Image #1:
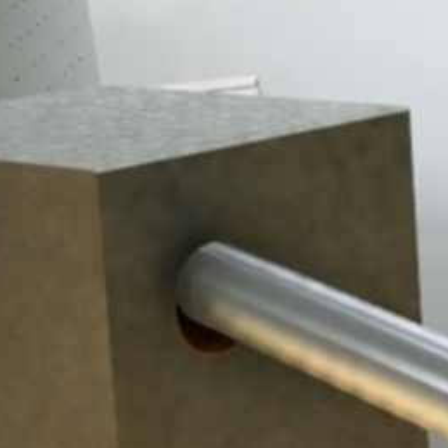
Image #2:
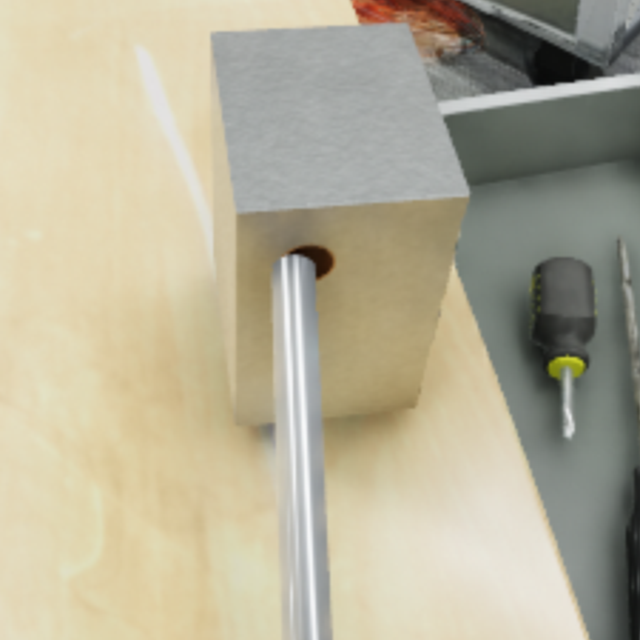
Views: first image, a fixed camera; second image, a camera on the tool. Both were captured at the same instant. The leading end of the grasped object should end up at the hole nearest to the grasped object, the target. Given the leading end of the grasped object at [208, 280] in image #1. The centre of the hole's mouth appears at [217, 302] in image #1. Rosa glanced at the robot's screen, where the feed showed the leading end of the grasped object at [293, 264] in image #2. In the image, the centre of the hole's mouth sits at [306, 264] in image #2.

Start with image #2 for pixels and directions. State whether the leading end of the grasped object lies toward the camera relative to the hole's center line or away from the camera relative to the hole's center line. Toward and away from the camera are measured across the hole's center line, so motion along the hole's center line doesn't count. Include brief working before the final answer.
Image #2: leading end at [293, 264], hole at [306, 264]
Image #1: leading end at [208, 280], hole at [217, 302]
Let g be the gap along the axis, d the offset away from image #2's camera, and s the offset to the right in image #2
s ≈ -2.4 mm
In image #2 it looks -0.4 mm out along the axis: 0.77 g + 0.64 d + 0.01 s = -0.4
In image #1 it looks -1.9 mm across the axis (down is positive): 0.87 d - 0.49 s = -1.9
Solving: g = 2.5 mm, d = -3.5 mm
Answer: toward
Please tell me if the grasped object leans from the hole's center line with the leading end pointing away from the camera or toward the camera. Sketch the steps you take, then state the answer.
If it were straight, the grasped object would be seen about 50° from end-on
It's seen about 58° from end-on
Its tail end leans 58 - 50 = 8° away from the camera, so its leading end points toward the camera
Answer: toward
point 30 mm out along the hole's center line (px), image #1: [443, 336]
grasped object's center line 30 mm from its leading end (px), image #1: [412, 371]
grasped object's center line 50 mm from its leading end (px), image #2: [301, 534]
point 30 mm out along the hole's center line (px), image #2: [333, 401]
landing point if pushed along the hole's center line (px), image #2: [291, 254]
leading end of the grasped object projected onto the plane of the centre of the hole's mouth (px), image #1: [191, 277]
